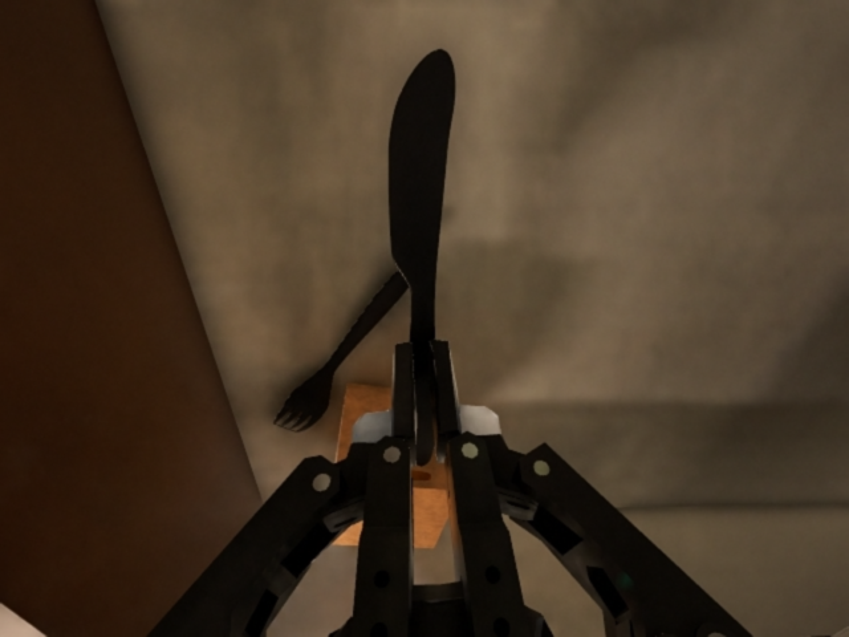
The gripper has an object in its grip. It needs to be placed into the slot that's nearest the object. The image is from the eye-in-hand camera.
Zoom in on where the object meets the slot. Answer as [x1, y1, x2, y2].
[370, 360, 510, 500]
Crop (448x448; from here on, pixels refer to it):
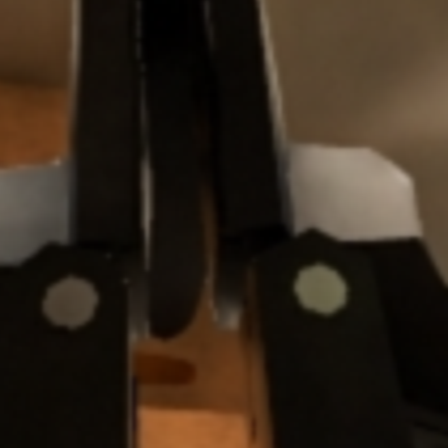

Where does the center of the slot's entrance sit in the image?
(145, 368)

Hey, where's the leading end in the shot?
(165, 333)

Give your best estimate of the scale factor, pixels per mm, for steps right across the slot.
7.0

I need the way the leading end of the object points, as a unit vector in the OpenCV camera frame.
[0.00, 0.83, 0.56]

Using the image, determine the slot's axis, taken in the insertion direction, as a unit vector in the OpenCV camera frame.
[-0.22, 0.81, 0.55]

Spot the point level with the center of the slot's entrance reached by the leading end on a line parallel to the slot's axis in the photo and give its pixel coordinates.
(159, 348)

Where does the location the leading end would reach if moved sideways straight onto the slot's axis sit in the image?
(150, 353)

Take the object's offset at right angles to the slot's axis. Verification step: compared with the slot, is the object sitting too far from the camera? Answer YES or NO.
YES

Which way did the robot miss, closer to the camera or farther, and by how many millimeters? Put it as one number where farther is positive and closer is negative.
+4.1 mm

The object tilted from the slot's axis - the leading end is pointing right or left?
right

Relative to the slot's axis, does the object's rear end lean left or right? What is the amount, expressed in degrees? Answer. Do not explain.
12° left
